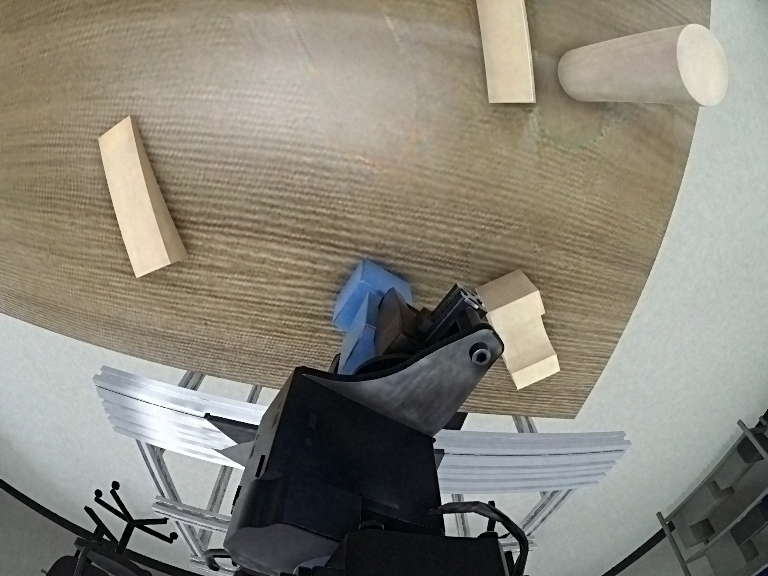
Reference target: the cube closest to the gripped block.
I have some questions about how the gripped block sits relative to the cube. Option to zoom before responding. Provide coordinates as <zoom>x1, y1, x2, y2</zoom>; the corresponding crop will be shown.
<zoom>250, 230, 450, 430</zoom>
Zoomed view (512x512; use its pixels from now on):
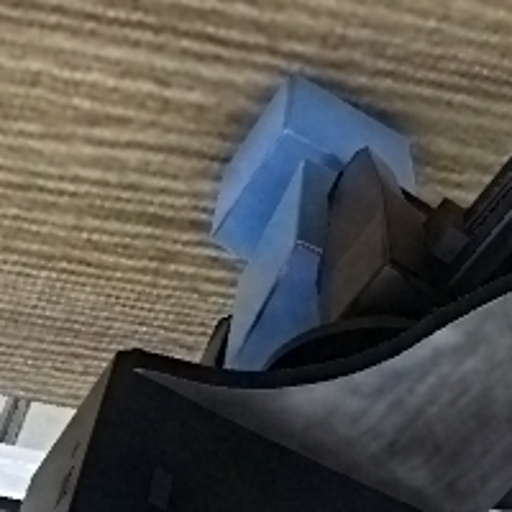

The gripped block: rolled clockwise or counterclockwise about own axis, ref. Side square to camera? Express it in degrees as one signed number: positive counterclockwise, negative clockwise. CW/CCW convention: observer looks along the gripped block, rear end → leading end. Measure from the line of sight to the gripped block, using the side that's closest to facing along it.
-27

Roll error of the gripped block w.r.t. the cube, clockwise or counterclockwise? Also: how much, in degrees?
counterclockwise, 6°

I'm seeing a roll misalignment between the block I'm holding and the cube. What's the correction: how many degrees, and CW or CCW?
6° CW

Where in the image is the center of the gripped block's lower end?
(340, 254)

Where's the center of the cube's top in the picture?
(312, 223)

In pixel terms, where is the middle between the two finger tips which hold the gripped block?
(338, 278)

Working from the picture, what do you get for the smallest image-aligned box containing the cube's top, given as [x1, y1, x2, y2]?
[206, 125, 421, 309]

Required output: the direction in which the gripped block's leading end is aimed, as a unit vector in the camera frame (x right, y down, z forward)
[0.00, -0.42, 0.91]

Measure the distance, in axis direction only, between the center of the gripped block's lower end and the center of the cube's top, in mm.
10.7 mm

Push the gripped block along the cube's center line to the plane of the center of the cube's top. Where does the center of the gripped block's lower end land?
(339, 224)
